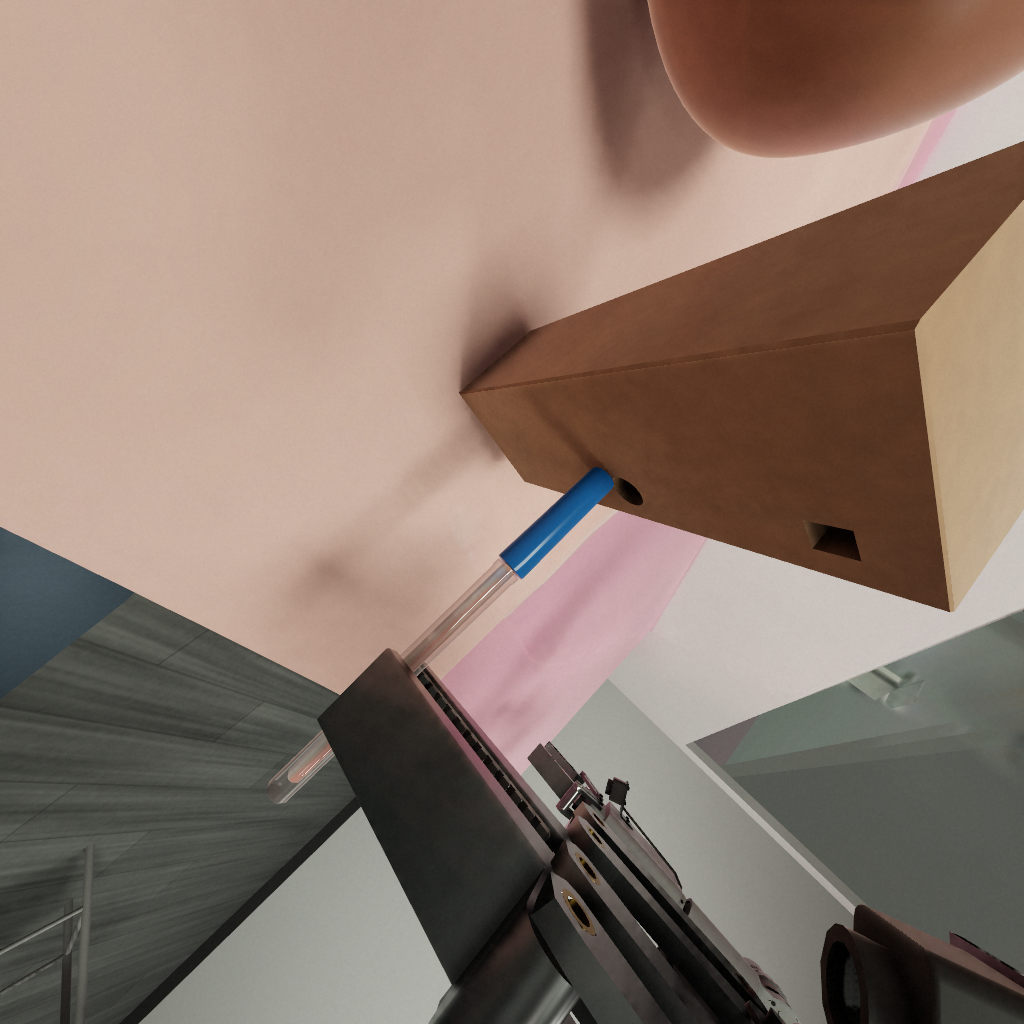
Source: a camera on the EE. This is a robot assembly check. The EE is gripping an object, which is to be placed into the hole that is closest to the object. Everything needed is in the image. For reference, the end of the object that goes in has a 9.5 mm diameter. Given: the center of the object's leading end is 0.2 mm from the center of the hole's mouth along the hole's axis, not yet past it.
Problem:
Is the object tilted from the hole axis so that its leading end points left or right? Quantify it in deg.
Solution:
right, 1 degree

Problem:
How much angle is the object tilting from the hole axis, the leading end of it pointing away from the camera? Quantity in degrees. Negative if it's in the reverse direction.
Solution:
-1

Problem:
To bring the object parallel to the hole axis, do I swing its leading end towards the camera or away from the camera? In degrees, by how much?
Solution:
away, 1 degree

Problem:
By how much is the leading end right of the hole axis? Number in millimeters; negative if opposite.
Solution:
-8

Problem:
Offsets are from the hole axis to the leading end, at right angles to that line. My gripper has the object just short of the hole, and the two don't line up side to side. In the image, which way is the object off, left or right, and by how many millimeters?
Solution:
Left, 8 mm

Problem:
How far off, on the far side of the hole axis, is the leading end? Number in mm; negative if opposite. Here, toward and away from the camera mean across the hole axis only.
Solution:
3

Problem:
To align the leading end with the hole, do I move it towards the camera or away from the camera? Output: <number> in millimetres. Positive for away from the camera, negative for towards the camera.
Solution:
-3
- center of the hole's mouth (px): (627, 491)
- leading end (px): (604, 476)
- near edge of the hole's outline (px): (633, 486)
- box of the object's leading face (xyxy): [593, 465, 615, 486]
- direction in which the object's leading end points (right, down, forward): [0.72, -0.67, 0.18]
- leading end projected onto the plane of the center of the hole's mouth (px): (604, 475)
